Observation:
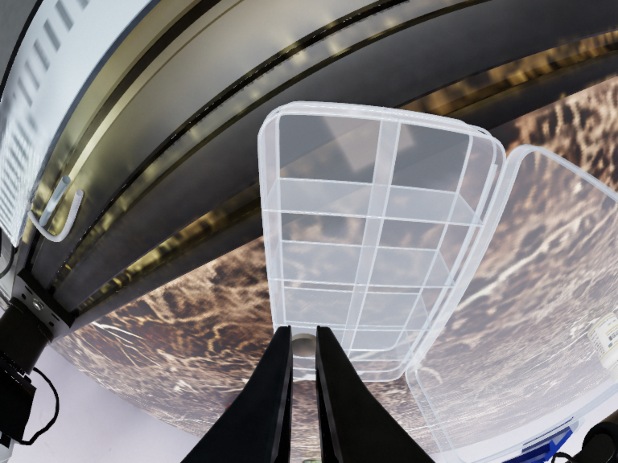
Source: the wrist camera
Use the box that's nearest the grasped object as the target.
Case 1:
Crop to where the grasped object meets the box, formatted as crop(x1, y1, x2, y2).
crop(230, 240, 410, 420)
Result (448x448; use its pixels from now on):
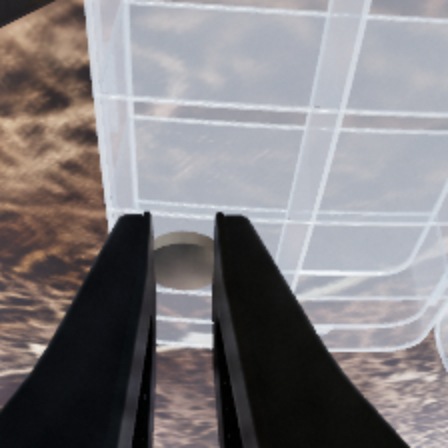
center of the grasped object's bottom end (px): [184, 249]
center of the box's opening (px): [214, 167]
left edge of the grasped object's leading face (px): [145, 248]
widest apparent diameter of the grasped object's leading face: 77 px
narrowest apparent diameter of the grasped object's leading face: 48 px
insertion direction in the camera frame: [0.07, -0.57, 0.82]
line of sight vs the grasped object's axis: 50°
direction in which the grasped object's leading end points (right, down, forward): [0.00, -0.46, 0.89]
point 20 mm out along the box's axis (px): [205, 295]
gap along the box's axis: 2 mm
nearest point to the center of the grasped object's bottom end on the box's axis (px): [213, 178]
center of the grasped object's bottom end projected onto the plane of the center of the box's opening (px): [185, 239]
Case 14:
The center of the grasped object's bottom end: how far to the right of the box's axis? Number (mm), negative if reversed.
-3
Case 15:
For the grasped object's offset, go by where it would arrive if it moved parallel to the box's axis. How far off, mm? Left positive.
3 mm
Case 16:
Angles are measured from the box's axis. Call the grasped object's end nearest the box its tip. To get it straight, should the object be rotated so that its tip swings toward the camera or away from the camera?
Toward the camera
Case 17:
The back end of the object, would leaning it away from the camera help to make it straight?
Yes
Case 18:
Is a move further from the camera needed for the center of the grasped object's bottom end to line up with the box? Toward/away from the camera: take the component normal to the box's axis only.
no
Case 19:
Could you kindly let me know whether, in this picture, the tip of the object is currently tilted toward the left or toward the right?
The tip is tilted toward the left.
